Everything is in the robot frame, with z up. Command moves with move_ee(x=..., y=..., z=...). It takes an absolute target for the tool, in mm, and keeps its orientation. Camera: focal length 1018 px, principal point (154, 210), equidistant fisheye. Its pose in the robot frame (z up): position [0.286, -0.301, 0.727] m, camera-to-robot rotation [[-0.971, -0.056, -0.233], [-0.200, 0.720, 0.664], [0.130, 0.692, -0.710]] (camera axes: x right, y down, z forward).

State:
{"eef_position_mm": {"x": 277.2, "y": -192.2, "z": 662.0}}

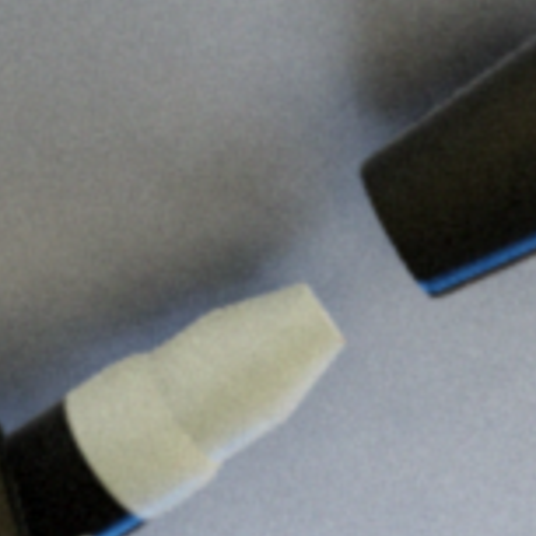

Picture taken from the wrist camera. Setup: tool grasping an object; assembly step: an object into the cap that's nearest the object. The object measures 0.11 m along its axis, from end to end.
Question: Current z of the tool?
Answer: 662.0 mm

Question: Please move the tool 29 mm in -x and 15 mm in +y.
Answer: move_ee(x=248.2, y=-177.2, z=662.0)
